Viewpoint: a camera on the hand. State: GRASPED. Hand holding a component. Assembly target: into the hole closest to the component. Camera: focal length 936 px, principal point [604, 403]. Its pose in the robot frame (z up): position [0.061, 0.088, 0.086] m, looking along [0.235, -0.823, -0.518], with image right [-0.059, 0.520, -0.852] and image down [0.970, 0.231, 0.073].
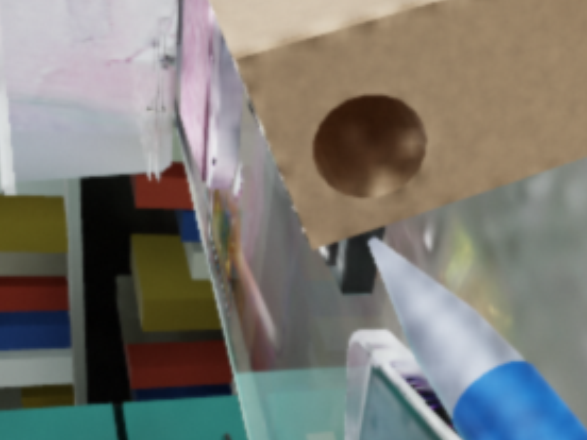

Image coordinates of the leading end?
[373, 241]

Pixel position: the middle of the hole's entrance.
[371, 148]

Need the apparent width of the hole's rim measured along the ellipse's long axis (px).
116 px

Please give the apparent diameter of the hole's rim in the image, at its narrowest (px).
102 px

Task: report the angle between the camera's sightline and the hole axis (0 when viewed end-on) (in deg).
33°

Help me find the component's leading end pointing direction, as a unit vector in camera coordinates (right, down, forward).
[-0.58, -0.67, 0.46]

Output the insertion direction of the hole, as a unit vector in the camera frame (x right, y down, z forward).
[-0.43, -0.67, 0.61]

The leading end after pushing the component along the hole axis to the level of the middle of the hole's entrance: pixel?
[317, 128]

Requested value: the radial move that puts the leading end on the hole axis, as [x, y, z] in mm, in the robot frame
[1.7, -0.9, -6.1]

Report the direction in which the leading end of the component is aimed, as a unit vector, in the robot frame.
[-0.51, -0.84, 0.20]

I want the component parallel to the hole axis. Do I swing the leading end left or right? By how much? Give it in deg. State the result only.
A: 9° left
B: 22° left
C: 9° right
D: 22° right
C

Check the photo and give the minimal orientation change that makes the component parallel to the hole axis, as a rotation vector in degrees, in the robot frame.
[10, -6, 2]

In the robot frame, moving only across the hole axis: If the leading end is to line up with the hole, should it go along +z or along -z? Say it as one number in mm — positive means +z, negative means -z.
-6.1

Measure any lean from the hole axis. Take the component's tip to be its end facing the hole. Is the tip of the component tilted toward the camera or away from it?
toward

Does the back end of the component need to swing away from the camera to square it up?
No

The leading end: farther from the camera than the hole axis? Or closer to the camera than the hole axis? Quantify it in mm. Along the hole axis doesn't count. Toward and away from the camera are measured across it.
closer, 4.9 mm

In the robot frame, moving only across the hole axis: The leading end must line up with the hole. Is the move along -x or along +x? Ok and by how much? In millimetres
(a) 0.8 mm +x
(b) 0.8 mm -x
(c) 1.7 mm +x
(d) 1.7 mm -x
c

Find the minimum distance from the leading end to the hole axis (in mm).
6.4 mm
